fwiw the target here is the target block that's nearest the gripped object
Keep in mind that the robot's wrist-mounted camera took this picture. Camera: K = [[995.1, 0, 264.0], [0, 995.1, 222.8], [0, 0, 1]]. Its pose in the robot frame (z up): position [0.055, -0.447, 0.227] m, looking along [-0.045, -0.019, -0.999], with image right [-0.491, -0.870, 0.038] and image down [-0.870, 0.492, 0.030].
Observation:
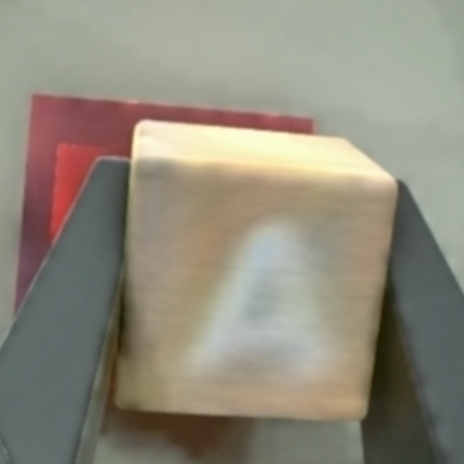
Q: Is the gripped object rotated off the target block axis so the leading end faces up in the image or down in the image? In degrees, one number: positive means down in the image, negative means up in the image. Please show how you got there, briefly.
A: Leading end at (233, 232)
20 mm back along its center line: (247, 273)
If it were straight, that would be at (234, 239)
The difference has a component of 35.0 px down in the image
At about 8.43 px/mm, that's 35.0 / 8.43 = 4.2 mm
Its back end leans asin(4.2 / 20) = 12° that way, so its leading end points up in the image
So: -12

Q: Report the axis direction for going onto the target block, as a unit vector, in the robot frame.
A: [0.00, 0.00, -1.00]

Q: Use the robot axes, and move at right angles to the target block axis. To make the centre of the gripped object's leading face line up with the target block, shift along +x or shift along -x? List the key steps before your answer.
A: Move right ≈ -11.5 mm, along [-0.49, -0.87, 0.00]
Move down in the image ≈ 3.6 mm, along [-0.87, 0.49, 0.00]
x: -11.5 × -0.49 + 3.6 × -0.87 = 2.5 mm
So: +x

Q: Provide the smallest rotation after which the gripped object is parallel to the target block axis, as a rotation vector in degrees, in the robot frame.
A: [2, 13, 0]

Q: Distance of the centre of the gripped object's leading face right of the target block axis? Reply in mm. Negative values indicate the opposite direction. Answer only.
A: 11.5

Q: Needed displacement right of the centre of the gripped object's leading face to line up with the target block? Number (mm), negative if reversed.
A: -11.5

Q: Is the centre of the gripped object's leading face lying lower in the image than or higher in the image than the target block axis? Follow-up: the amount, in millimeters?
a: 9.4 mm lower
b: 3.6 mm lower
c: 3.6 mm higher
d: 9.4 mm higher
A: c

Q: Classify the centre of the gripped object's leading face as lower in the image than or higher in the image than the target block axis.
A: higher
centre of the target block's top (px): (153, 256)
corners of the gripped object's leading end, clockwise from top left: (135, 118), (350, 138), (324, 338), (119, 325)
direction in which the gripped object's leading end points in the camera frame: [-0.11, -0.24, 0.97]
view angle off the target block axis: 5 deg
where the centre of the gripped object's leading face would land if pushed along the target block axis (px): (233, 231)
